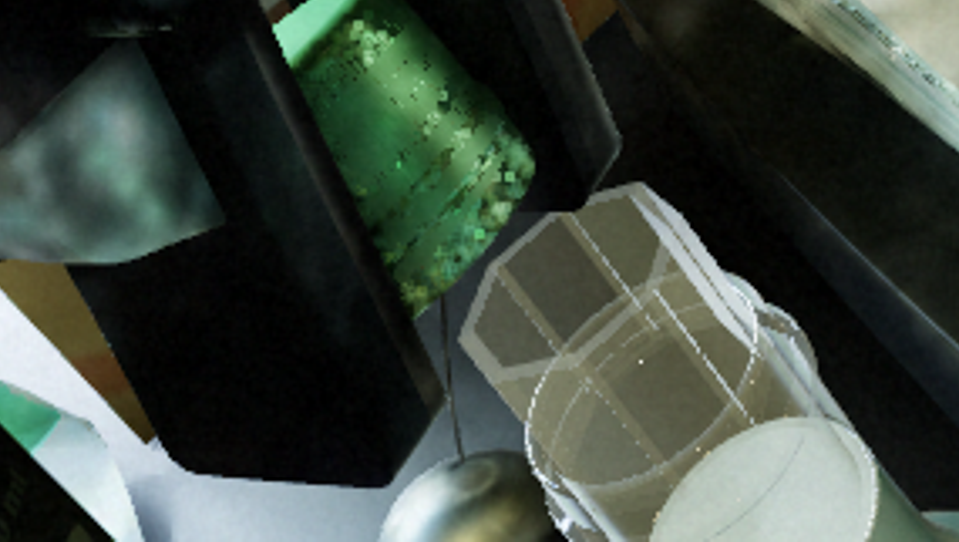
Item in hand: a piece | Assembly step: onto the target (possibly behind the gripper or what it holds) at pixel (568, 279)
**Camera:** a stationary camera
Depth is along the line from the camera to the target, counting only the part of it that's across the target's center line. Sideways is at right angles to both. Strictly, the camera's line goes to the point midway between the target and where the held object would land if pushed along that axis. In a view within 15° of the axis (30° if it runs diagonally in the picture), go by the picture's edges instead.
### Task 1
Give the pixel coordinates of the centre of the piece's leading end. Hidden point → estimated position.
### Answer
(413, 259)
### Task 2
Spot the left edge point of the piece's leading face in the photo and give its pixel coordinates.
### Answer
(286, 373)
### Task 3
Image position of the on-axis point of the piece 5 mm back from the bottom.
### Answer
(371, 212)
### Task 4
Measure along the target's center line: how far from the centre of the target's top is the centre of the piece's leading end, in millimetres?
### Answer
9 mm
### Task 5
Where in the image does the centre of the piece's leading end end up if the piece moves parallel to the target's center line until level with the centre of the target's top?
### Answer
(474, 336)
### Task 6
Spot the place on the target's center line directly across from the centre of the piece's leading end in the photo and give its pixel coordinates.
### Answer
(508, 201)
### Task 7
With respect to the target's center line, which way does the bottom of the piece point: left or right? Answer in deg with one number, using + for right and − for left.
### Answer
3
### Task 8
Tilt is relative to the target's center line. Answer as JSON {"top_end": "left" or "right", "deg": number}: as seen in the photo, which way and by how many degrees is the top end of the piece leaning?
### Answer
{"top_end": "left", "deg": 3}
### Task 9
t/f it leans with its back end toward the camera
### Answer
false
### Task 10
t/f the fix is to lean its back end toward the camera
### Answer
true
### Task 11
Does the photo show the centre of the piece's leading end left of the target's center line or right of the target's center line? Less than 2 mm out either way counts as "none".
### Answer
left
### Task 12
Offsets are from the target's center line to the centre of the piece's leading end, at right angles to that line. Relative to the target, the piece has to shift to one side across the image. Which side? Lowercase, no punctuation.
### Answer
right
